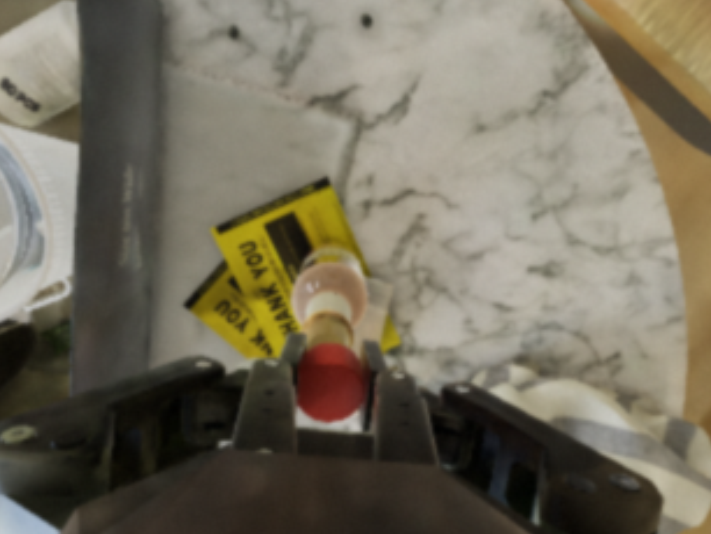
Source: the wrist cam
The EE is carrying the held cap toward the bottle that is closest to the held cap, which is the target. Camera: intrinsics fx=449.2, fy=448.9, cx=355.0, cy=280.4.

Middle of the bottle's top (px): (326, 352)
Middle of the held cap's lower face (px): (330, 370)
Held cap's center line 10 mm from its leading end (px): (329, 386)
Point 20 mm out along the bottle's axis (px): (325, 370)

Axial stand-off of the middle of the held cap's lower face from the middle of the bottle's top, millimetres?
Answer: Can't tell exactly from this far: roughly 22 to 44 mm. A closer look would settle it.
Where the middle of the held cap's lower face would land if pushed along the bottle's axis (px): (331, 337)

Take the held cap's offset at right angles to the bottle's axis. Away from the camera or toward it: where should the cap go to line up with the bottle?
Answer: Away from it

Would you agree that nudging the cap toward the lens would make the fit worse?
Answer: Yes

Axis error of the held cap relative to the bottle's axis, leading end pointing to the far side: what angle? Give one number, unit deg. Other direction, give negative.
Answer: -8

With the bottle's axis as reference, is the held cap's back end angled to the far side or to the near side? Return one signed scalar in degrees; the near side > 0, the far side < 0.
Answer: -8

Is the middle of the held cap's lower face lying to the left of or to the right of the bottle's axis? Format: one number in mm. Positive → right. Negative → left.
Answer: 1.9
